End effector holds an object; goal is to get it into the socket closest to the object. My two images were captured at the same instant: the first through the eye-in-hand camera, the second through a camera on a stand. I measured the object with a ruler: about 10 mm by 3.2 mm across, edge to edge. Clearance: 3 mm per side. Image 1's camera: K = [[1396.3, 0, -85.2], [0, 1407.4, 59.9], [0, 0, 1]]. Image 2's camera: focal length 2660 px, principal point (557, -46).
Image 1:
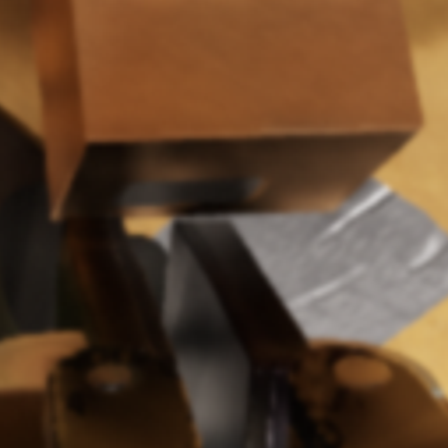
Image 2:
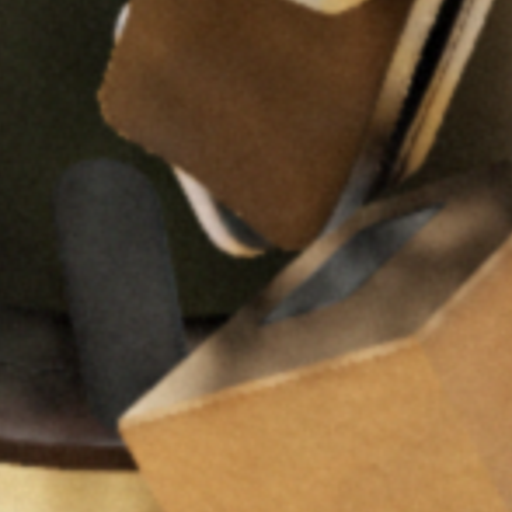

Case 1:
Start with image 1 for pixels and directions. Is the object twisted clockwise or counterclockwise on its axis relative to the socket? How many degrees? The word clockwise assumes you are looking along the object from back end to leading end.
13° clockwise
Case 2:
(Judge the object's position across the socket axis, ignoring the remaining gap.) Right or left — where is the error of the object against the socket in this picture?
Left
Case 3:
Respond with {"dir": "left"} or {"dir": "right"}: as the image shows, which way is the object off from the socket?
{"dir": "left"}
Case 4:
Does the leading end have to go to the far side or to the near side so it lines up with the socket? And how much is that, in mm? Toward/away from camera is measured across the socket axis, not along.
10 mm to the near side
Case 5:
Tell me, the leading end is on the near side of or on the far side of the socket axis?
Far side
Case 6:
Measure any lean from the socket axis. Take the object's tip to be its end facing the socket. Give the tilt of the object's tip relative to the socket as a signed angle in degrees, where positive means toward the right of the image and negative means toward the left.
+3°
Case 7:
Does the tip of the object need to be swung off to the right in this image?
No.
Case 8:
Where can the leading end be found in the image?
(130, 235)
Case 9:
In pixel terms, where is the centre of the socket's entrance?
(189, 192)
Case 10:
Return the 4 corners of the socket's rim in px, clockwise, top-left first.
(129, 183), (266, 178), (246, 201), (116, 206)
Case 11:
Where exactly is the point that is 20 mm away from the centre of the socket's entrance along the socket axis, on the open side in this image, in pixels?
(211, 363)
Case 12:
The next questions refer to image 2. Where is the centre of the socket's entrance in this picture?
(353, 262)
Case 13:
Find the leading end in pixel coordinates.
(275, 244)
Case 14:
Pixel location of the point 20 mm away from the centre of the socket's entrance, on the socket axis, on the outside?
(239, 46)
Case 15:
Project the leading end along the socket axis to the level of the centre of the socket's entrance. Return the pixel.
(285, 263)
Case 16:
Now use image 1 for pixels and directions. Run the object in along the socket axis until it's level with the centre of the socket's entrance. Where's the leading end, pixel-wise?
(128, 220)
